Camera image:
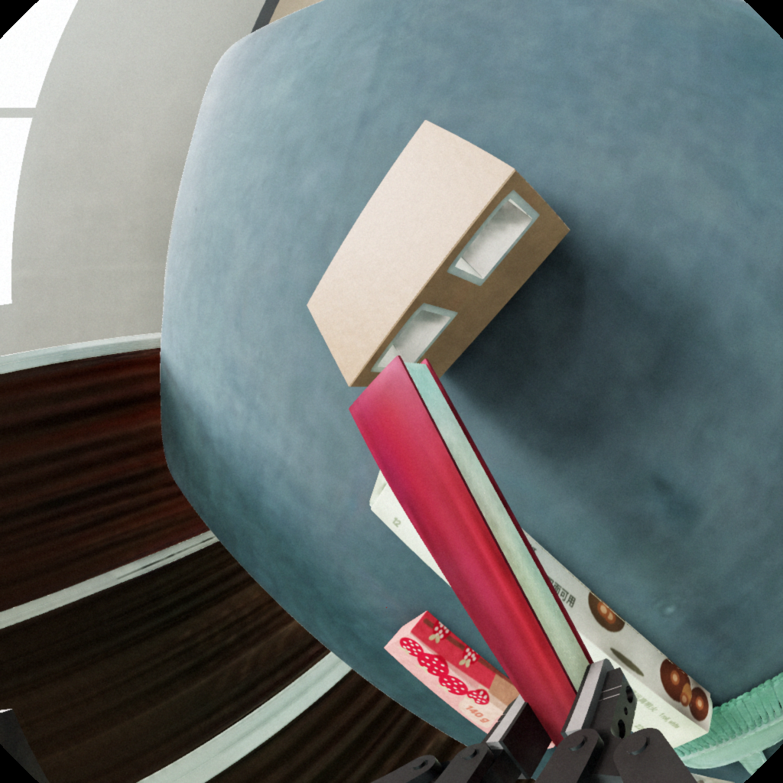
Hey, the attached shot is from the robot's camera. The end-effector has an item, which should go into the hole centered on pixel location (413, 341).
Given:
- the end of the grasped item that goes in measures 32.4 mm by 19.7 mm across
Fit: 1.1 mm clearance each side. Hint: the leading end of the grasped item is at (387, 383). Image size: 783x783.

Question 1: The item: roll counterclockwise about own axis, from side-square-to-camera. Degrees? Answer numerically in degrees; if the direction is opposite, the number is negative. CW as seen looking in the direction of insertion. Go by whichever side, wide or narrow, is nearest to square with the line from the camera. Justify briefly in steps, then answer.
Across its leading end, its midline runs from (364, 408) to (412, 356)
Square to the camera, that would run from (351, 404) to (422, 362)
So it's rolled about 34° counterclockwise
So: 34

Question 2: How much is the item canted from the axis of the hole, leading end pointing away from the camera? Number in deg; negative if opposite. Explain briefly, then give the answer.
Leading end at (387, 383)
50 mm back along its center line: (453, 495)
If it were straight, that would be at (453, 494)
The difference has a component of 1.4 px away from the camera
At about 0.46 px/mm, that's 1.4 / 0.46 = 3.0 mm
Its rear end leans asin(3.0 / 50) = 3° that way, so its leading end points toward the camera
So: -3

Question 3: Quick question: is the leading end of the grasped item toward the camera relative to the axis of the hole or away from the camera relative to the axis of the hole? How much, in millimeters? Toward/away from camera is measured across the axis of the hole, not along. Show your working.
Leading end at (387, 383), hole at (413, 341)
Gap along the axis ≈ 18.6 mm
Pushed straight in, it lands at (367, 350)
Its miss has a component of 18.5 px toward the camera
Scale that way ≈ 1.27 px/mm
Offset = 18.5 / 1.27 = 14.6 mm
So: toward, 14.6 mm

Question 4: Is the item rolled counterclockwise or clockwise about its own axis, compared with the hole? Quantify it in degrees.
clockwise, 3 degrees
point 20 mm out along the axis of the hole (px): (436, 374)
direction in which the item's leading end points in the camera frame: [-0.47, -0.79, 0.40]
